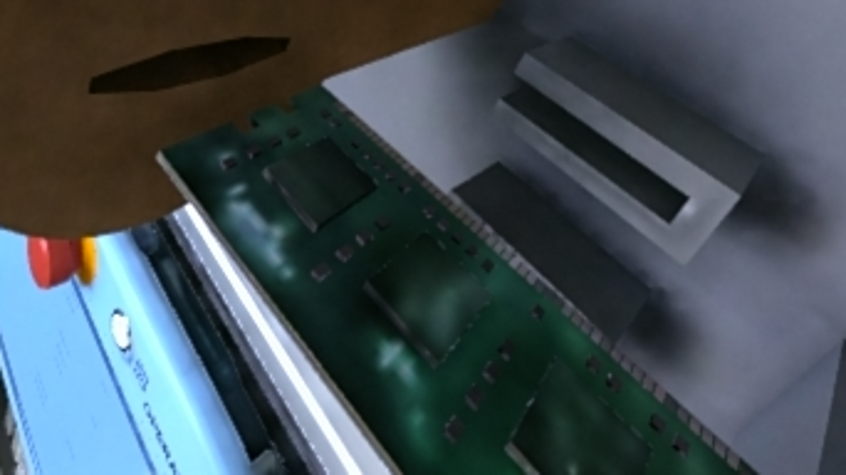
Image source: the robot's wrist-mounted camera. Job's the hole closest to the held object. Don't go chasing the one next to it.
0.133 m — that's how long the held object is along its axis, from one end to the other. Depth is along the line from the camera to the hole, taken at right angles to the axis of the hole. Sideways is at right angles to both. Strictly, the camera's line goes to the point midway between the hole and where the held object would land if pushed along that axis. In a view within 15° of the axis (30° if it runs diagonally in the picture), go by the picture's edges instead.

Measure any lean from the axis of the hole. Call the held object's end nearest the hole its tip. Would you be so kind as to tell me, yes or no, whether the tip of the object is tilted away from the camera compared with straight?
No
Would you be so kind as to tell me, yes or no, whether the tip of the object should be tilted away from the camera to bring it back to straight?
Yes
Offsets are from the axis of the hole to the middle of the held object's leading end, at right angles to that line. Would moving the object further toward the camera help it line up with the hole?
Yes
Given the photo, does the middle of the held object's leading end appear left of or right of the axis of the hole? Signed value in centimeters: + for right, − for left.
0.04
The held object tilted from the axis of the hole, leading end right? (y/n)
No
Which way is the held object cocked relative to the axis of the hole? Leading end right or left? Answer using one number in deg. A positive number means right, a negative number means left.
-3
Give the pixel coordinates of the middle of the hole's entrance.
(202, 63)
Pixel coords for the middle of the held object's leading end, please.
(250, 115)
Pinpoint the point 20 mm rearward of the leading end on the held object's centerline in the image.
(369, 240)
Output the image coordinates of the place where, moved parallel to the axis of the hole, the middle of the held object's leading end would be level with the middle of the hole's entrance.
(213, 72)
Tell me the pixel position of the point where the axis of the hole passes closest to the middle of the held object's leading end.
(239, 107)
